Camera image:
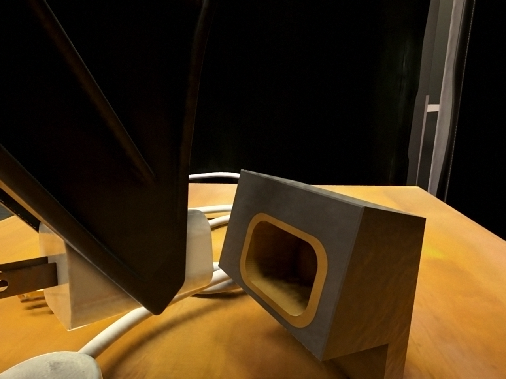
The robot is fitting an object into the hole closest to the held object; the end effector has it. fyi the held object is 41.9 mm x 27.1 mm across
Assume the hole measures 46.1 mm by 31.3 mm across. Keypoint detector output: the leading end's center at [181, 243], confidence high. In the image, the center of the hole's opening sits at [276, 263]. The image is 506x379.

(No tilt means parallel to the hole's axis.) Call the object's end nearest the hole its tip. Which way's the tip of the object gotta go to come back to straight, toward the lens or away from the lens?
Toward
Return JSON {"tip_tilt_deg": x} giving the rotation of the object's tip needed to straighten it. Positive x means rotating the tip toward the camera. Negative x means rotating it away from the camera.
{"tip_tilt_deg": 6}
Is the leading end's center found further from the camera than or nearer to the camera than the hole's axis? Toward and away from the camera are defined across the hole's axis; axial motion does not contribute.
Further
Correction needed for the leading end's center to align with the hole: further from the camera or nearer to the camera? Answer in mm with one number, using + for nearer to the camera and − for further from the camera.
4.1
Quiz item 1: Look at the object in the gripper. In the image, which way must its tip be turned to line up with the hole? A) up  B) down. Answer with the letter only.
B
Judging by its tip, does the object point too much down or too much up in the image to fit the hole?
up
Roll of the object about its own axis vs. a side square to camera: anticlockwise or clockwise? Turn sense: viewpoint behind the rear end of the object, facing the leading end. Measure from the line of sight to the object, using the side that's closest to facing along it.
Clockwise
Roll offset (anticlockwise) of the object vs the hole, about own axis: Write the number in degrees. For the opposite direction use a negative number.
14
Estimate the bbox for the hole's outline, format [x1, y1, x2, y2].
[245, 220, 317, 315]
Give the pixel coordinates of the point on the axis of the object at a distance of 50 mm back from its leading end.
[15, 277]
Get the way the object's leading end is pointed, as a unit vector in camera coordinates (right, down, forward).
[0.73, -0.06, 0.68]
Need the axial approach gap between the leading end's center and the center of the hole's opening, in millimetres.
44.4 mm
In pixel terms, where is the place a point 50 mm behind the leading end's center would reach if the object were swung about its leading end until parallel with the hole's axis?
[16, 236]
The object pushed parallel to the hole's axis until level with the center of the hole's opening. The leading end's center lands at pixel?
[270, 247]
